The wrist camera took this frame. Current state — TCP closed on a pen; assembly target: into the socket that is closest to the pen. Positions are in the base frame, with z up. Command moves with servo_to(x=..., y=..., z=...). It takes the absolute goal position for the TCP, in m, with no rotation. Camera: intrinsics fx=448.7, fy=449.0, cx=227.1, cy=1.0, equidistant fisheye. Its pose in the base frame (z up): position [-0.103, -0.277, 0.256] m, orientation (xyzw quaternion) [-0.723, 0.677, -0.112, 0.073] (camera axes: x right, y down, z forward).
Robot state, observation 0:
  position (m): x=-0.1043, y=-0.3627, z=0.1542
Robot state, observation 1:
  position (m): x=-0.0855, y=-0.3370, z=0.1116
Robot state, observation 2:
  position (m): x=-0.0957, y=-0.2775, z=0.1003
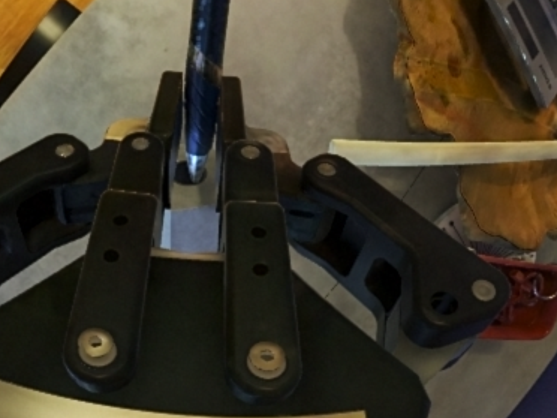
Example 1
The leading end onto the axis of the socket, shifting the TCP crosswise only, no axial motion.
servo_to(x=-0.0925, y=-0.2743, z=0.0957)

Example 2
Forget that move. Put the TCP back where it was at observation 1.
servo_to(x=-0.0855, y=-0.3370, z=0.1116)
